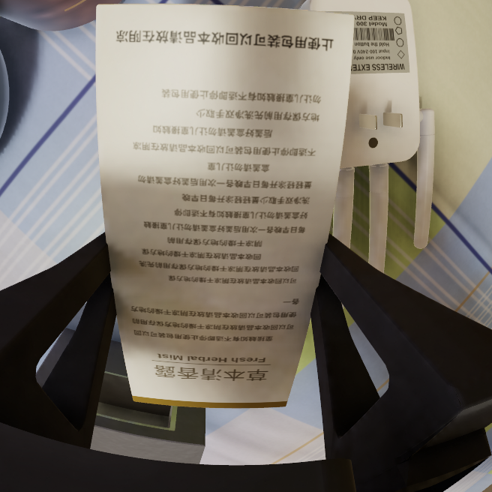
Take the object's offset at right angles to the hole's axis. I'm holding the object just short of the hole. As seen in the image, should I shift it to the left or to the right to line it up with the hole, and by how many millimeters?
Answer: To the left, 42.3 mm
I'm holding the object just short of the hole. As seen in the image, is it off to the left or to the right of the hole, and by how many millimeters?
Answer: To the right, 42.3 mm
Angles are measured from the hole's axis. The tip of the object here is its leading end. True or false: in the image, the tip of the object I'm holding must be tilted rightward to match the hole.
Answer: False
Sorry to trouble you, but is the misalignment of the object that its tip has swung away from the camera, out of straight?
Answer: Yes
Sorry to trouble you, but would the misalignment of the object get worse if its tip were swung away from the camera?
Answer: Yes
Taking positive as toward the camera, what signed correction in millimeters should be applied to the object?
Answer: -22.2 mm
